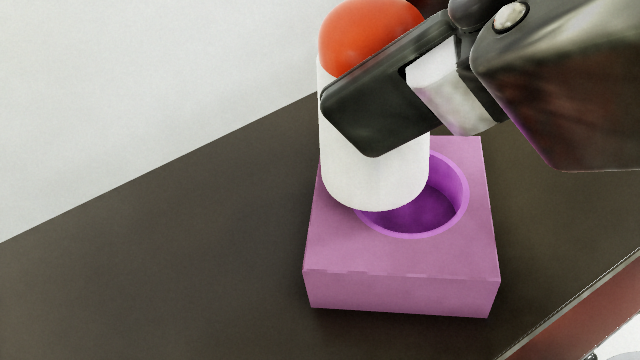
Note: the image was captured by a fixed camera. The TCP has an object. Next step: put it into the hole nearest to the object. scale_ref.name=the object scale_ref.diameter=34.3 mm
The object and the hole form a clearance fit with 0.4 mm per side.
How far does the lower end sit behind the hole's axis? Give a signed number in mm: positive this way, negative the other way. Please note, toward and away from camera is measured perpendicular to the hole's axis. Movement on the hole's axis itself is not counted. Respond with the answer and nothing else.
3
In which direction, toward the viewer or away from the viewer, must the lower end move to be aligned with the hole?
Toward
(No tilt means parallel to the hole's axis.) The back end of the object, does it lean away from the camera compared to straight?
Yes
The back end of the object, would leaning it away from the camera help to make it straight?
No
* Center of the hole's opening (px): (407, 188)
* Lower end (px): (374, 174)
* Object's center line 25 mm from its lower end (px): (373, 114)
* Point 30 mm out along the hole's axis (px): (411, 120)
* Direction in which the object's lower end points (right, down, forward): [0.09, 0.69, 0.72]
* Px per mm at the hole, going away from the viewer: 2.4
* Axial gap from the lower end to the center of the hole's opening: 4 mm
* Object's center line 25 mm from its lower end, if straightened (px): (373, 117)
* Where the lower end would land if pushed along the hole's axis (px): (374, 181)
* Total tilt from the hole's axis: 3 deg
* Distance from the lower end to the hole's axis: 11 mm
